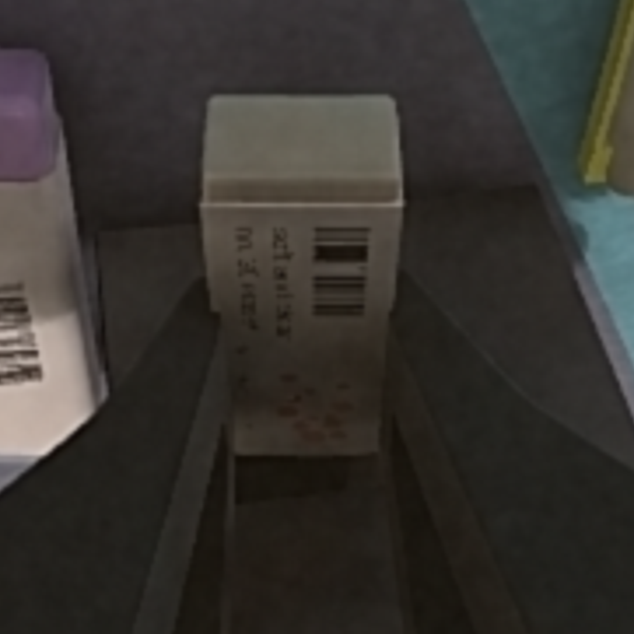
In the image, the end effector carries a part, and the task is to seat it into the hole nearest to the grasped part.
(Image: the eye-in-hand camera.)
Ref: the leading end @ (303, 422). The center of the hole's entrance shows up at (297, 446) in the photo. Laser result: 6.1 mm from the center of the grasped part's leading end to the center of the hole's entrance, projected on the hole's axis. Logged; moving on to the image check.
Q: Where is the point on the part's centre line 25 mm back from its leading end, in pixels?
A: (302, 307)

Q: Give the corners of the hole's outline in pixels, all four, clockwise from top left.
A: (207, 409), (366, 389), (390, 483), (222, 506)

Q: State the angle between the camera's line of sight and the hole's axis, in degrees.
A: 27 degrees

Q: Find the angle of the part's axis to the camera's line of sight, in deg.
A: 27 degrees

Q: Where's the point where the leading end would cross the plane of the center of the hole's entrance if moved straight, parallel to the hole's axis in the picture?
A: (300, 445)

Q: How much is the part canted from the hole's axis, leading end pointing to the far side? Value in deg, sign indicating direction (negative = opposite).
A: 2

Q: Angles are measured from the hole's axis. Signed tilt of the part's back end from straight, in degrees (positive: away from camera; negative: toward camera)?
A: -2°

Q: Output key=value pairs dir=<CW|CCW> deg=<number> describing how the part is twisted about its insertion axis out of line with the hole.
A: dir=CW deg=11

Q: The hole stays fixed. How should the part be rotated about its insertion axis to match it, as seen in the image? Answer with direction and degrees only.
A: counterclockwise 11 degrees

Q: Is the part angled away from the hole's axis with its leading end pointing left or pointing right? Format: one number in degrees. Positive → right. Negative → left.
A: 3

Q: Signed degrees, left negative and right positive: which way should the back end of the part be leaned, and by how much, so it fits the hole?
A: +3°

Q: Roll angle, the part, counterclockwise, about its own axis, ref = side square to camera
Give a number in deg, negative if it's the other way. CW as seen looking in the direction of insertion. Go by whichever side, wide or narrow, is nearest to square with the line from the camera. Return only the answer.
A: -1
